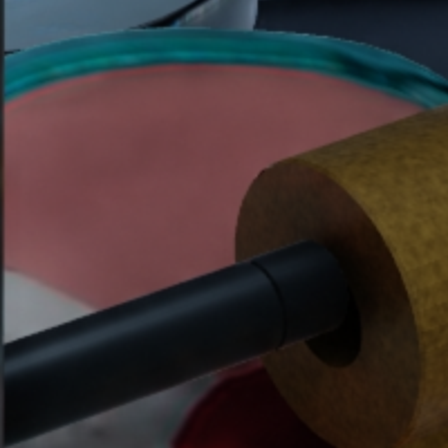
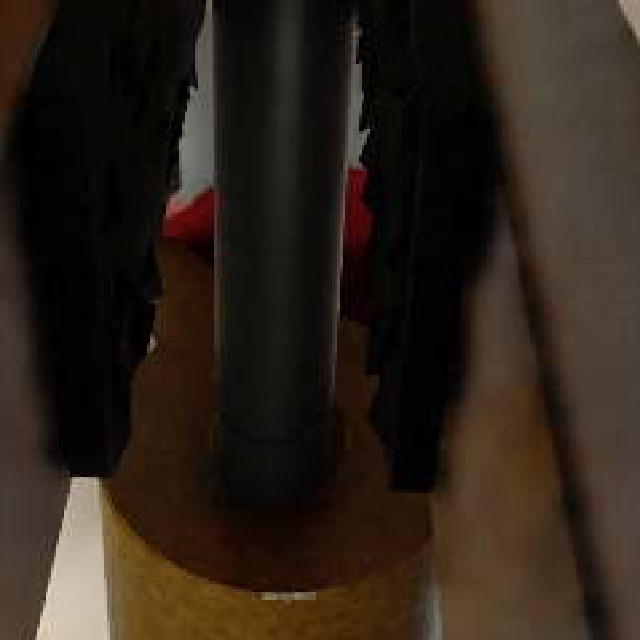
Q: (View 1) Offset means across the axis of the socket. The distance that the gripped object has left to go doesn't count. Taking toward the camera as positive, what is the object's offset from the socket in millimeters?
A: 3 mm

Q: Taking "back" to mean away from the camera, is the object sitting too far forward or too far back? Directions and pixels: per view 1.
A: too far forward

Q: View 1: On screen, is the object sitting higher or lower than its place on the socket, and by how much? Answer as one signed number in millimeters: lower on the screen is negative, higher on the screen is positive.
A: +3 mm

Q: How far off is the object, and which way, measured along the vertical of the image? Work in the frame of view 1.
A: 3 mm toward the top
